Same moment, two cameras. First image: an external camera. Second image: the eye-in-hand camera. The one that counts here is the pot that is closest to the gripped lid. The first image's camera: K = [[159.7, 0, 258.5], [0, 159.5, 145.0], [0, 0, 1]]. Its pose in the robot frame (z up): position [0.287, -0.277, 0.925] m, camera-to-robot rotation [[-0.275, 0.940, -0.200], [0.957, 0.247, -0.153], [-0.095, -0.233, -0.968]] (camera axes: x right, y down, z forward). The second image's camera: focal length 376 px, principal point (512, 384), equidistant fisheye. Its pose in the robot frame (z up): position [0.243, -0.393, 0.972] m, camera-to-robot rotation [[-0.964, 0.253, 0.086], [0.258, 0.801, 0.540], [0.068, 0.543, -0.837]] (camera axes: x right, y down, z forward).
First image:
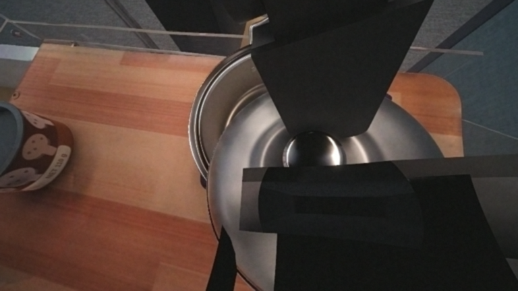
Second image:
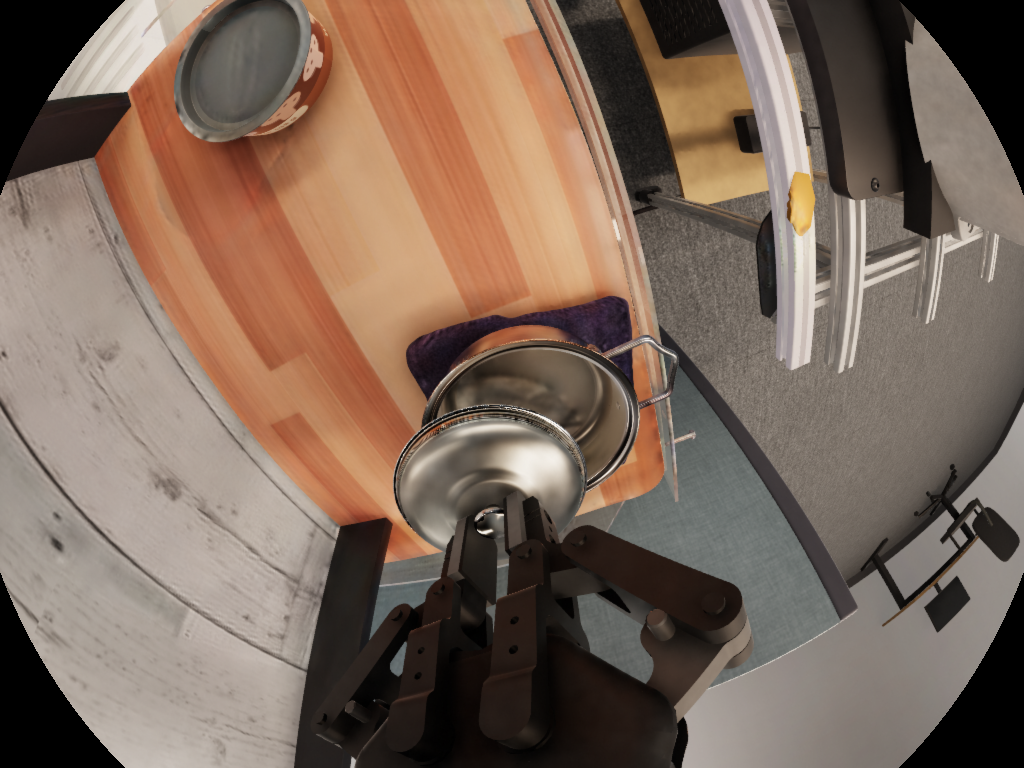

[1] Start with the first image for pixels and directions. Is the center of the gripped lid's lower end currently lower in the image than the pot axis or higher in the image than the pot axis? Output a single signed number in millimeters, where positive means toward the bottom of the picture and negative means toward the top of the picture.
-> 28.8
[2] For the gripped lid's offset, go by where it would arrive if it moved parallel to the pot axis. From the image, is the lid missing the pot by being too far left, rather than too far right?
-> No
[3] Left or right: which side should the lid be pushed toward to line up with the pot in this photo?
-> left
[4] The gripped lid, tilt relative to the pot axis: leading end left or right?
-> Right
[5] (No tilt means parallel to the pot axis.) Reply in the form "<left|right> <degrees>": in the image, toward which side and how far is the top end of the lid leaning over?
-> left 8
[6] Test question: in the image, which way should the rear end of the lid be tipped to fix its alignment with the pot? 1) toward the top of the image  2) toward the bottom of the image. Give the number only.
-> 2
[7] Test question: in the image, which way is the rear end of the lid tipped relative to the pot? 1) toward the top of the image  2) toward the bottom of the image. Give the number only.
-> 1
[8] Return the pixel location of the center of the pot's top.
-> (280, 118)
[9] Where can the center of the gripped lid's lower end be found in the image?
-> (309, 172)
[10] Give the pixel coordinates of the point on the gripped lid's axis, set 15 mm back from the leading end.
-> (311, 163)
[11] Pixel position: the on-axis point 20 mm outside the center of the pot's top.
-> (282, 98)
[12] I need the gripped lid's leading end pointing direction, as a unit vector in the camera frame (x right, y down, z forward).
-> [0.23, 0.35, 0.91]
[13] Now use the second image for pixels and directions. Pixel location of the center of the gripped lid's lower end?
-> (491, 492)
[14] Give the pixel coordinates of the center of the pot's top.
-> (532, 437)
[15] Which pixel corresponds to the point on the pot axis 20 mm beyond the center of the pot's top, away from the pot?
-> (538, 469)
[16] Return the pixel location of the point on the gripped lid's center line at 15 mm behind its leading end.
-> (493, 514)
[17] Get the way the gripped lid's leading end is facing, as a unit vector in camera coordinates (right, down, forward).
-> [-0.10, -0.37, 0.92]
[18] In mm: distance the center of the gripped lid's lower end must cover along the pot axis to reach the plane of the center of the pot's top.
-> 10.9 mm
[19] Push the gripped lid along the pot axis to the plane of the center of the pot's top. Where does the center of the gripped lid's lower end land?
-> (490, 475)
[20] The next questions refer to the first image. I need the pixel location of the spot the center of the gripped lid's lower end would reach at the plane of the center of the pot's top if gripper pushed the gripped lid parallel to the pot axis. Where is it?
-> (304, 174)
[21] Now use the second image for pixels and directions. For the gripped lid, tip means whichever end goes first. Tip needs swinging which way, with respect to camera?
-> Toward the camera.
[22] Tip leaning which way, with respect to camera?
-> Away from the camera.
